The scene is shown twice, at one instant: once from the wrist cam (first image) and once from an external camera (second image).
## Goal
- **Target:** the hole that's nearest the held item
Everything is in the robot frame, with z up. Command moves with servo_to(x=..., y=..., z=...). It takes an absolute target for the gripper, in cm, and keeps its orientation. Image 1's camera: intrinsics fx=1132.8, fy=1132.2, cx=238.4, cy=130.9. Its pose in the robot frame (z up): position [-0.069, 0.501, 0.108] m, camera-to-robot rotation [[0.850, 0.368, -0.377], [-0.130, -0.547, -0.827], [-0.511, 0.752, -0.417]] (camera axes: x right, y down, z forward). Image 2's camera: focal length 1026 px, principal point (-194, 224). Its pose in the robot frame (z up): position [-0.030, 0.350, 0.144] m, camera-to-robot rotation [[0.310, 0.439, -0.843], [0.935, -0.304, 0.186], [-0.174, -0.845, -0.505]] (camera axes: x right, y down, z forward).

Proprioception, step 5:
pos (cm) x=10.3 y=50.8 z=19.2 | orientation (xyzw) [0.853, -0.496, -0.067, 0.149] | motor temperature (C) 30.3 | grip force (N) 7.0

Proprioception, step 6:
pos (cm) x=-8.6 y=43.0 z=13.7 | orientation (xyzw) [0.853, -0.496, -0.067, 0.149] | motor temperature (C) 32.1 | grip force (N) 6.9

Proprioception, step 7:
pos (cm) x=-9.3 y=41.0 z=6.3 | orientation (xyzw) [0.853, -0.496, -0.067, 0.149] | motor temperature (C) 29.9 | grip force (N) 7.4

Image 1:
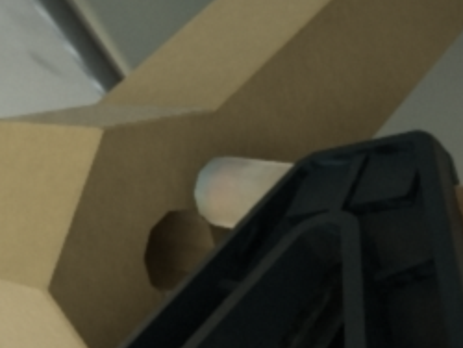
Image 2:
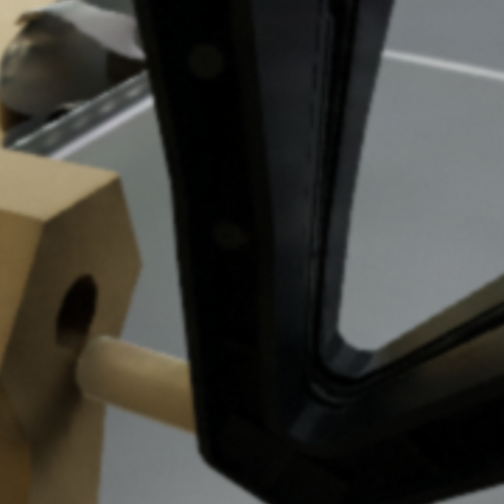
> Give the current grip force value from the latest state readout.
7.4 N
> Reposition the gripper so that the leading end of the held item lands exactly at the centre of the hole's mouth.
servo_to(x=-9.3, y=40.9, z=7.1)
